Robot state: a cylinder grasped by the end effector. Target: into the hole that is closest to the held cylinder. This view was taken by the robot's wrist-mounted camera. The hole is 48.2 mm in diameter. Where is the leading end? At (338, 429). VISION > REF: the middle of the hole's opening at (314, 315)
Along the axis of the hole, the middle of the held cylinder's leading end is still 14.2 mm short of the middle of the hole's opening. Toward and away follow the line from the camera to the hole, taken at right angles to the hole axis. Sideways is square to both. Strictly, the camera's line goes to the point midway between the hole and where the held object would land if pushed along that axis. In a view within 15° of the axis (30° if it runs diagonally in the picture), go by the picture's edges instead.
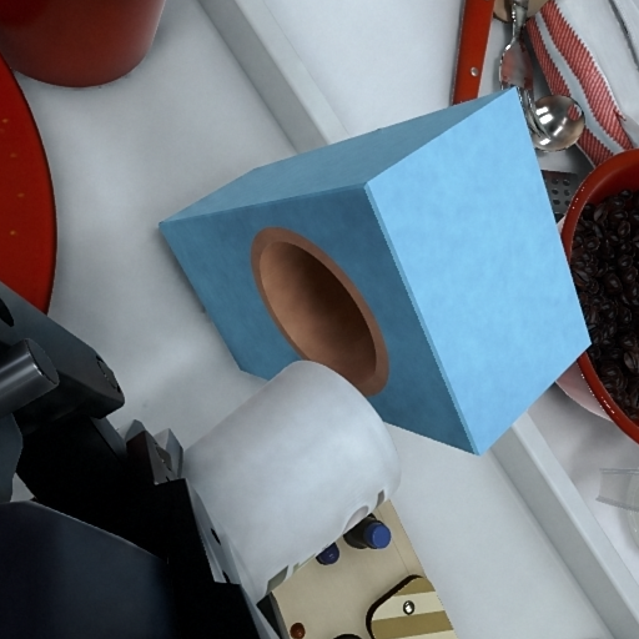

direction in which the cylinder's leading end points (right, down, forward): [0.74, -0.48, 0.48]
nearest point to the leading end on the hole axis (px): (277, 343)
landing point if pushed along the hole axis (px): (372, 399)
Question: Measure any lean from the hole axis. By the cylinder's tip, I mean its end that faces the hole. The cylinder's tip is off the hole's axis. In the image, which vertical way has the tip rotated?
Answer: Down
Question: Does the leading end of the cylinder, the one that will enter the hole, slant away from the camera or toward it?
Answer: away
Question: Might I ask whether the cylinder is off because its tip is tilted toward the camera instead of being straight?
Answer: No
